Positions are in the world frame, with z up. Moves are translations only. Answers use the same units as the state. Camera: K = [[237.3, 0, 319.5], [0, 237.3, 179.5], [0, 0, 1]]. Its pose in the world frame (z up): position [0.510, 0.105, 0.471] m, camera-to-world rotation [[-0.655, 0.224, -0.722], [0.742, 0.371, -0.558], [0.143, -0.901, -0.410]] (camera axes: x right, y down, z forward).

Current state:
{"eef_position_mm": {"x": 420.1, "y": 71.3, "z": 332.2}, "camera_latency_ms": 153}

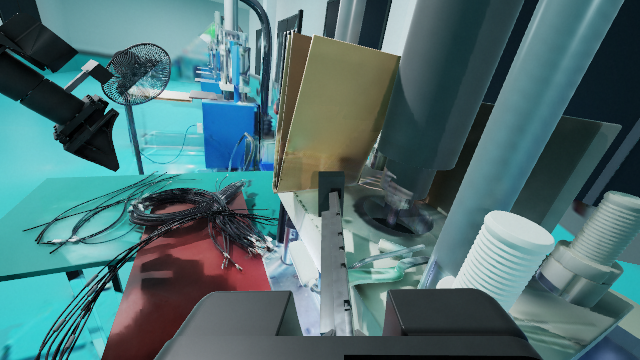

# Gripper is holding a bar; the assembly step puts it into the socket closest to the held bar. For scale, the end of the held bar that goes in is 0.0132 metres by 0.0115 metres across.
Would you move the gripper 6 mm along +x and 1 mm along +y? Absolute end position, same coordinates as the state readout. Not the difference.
{"x": 426.1, "y": 72.3, "z": 332.2}
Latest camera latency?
153 ms
